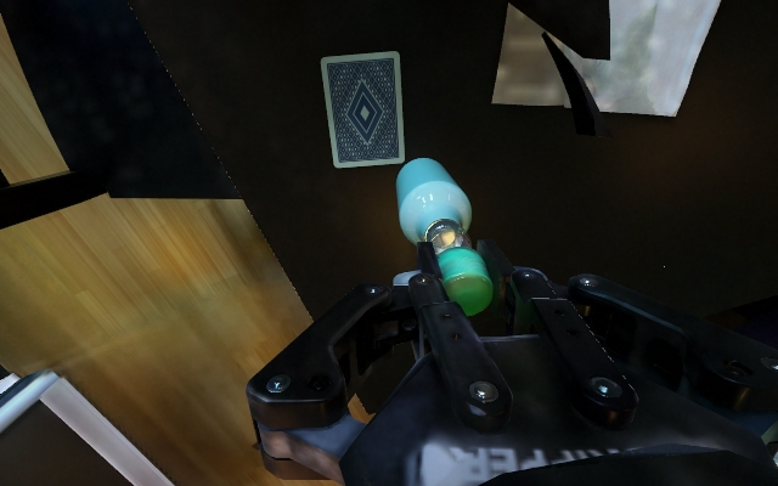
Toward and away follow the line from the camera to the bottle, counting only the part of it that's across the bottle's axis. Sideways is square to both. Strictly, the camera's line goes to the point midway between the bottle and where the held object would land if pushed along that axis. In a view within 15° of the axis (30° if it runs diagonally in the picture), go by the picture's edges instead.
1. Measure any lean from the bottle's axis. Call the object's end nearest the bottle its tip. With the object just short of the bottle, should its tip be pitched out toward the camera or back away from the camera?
Back away from the camera
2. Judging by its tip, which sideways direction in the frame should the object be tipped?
Left
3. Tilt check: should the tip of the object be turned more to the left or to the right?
left
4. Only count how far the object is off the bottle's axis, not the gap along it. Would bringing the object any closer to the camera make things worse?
No
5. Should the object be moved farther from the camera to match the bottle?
No
